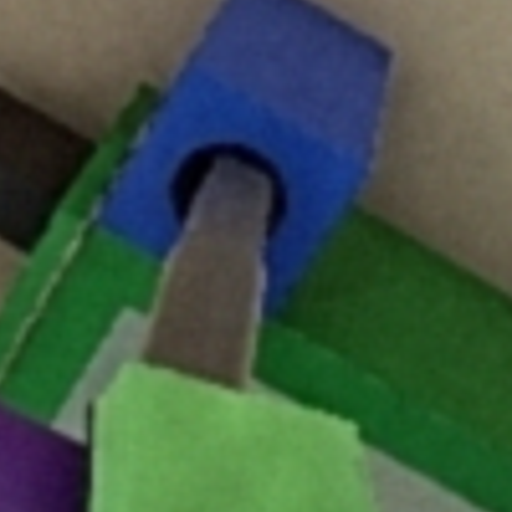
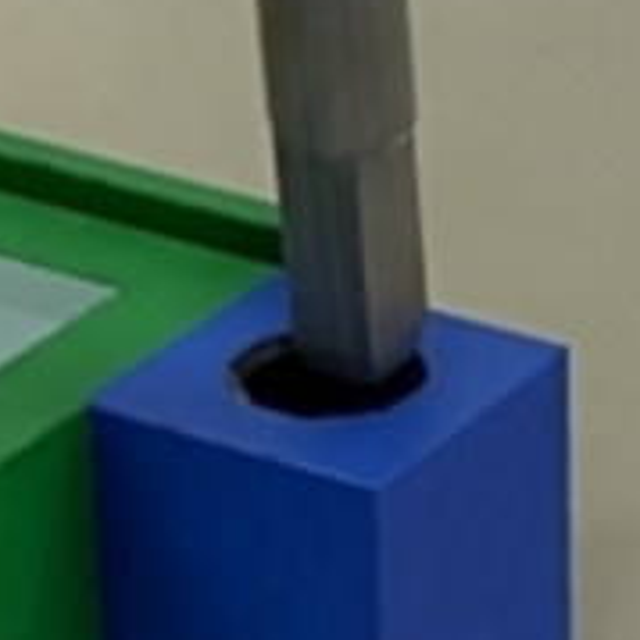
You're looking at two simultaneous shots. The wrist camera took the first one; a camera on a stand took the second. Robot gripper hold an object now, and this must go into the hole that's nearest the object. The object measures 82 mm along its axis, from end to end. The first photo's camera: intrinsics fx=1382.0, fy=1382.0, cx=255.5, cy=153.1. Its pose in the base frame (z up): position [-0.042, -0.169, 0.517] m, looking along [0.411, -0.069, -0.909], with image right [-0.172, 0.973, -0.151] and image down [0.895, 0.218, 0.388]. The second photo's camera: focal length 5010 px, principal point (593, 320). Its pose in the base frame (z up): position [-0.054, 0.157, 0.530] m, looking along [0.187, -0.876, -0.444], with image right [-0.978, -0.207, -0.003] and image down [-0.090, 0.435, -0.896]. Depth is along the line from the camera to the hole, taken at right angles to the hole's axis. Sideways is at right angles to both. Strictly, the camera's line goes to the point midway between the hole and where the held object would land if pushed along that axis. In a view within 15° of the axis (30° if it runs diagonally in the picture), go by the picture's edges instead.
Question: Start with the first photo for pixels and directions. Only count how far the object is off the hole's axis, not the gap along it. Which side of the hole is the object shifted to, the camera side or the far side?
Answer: The camera side, 3.2 mm.

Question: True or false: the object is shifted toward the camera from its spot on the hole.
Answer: True

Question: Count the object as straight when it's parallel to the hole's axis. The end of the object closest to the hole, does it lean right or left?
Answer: It leans left.

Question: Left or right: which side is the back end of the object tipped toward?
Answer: Right

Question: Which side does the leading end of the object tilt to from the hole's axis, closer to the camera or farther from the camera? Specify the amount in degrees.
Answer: 1 deg closer

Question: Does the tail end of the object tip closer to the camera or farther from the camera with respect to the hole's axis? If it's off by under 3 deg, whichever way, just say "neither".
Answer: neither
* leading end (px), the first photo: (235, 182)
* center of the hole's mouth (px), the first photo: (228, 197)
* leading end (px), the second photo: (363, 361)
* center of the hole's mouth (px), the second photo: (327, 372)
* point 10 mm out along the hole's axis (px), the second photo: (324, 258)
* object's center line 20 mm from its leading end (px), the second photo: (343, 138)
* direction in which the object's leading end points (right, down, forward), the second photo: [0.05, 0.87, 0.50]
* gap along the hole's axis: 1.5 mm
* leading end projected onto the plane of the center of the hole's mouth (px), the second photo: (364, 379)
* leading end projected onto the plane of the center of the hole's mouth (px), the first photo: (236, 177)

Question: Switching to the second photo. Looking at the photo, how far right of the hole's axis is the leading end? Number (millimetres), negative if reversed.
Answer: +2.9

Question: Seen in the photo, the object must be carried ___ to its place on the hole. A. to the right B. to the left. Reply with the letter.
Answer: B
